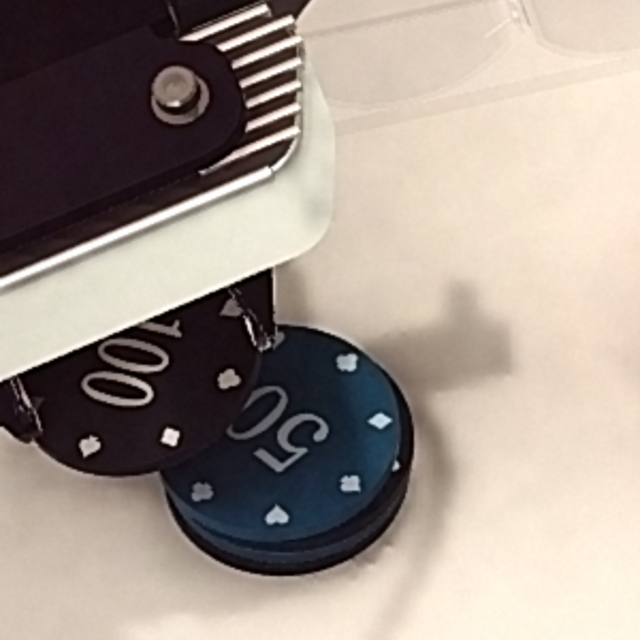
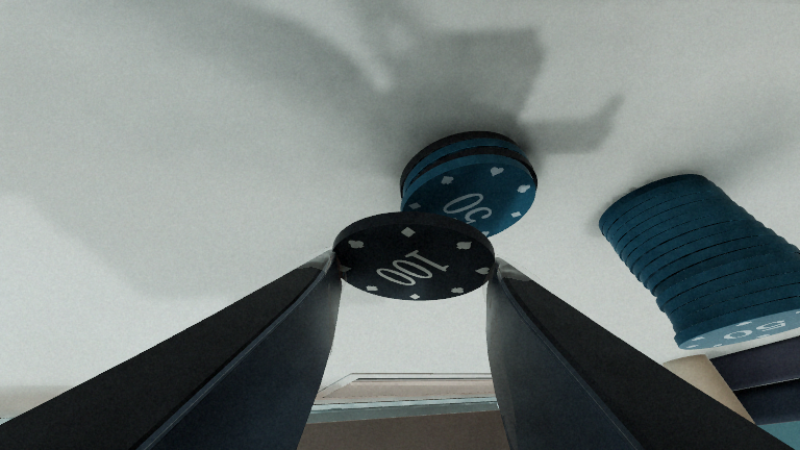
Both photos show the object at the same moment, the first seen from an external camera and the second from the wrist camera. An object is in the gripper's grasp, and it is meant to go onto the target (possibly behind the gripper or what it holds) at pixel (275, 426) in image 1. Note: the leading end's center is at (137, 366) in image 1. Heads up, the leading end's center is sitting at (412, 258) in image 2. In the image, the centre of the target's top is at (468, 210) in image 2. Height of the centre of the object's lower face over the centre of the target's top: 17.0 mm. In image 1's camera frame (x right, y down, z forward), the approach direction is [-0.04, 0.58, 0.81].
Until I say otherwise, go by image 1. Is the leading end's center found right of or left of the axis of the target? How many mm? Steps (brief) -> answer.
Leading end at (137, 366), target at (275, 426)
Gap along the axis ≈ 17.0 mm
Pushed straight on, it lands at (147, 428)
Its miss has a component of 127.4 px left
Scale that way ≈ 6.53 px/mm
Offset = 127.4 / 6.53 = 19.5 mm
Answer: Left, 19.5 mm
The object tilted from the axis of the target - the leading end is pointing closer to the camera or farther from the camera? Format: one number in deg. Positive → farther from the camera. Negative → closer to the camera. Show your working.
Leading end at (137, 366)
10 mm back along its center line: (120, 332)
If it were straight, that would be at (131, 328)
The difference has a component of 1.6 px closer to the camera
At about 5.46 px/mm, that's 1.6 / 5.46 = 0.3 mm
Its back end leans asin(0.3 / 10) = 2° that way, so its leading end points farther from the camera
Answer: 2
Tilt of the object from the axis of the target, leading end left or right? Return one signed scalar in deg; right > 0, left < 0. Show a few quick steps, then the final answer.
Leading end at (137, 366)
10 mm back along its center line: (120, 332)
If it were straight, that would be at (131, 328)
The difference has a component of 11.9 px left
At about 6.78 px/mm, that's 11.9 / 6.78 = 1.8 mm
Its back end leans asin(1.8 / 10) = 10° that way, so its leading end points right
Answer: 10
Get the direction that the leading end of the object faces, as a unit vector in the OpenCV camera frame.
[0.12, 0.53, 0.84]
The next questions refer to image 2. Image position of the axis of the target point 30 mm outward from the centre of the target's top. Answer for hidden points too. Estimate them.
(496, 310)
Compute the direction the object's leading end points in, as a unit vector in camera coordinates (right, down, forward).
[0.06, -0.83, 0.56]
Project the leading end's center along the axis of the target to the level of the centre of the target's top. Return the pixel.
(403, 202)
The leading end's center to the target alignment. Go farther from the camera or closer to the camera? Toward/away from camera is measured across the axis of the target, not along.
Farther
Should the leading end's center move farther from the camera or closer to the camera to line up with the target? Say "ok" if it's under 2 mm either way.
Farther
